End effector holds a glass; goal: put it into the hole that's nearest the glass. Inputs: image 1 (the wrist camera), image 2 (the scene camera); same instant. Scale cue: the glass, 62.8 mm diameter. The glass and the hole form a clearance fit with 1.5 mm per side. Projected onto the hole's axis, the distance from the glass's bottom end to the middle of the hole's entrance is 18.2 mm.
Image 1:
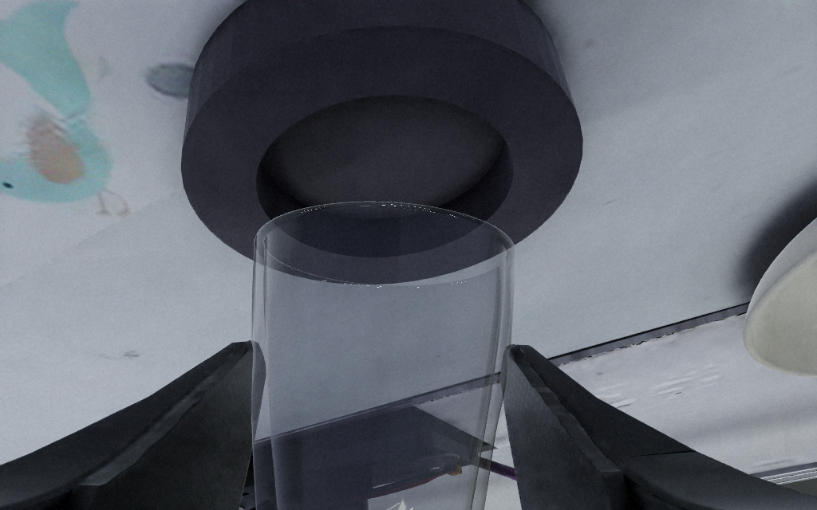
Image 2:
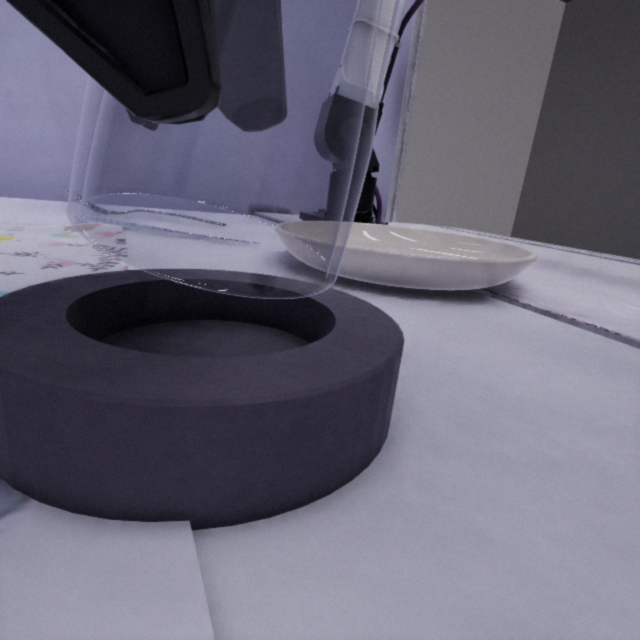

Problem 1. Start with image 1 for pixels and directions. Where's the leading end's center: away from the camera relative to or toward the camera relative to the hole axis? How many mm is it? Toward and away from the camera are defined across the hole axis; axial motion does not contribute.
Away, 0.9 mm

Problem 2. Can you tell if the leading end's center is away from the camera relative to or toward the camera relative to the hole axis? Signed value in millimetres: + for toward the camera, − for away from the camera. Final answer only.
-0.9

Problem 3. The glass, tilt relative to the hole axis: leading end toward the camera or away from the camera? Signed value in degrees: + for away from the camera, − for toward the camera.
-13

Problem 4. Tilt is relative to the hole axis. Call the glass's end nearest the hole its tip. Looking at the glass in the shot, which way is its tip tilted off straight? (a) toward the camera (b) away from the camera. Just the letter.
a

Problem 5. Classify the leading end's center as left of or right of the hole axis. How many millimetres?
Left, 1.6 mm

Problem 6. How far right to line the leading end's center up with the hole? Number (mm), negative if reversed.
1.6

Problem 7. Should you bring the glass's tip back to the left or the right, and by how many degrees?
The left, 7°

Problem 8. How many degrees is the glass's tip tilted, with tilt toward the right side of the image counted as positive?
7°
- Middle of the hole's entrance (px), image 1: (386, 189)
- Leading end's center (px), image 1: (386, 251)
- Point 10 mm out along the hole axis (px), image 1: (389, 221)
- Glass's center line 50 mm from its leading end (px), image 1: (376, 466)
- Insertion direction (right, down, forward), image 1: [-0.09, -0.84, 0.53]
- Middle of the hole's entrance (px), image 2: (211, 307)
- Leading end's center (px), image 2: (215, 238)
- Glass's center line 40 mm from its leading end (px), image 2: (256, 57)
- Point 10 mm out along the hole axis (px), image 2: (212, 270)
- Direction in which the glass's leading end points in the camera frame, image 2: [-0.32, 0.85, 0.41]
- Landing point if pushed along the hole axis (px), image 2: (213, 309)
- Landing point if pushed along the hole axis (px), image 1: (380, 192)

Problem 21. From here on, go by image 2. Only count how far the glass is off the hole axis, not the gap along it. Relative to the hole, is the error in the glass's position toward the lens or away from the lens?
Toward the lens
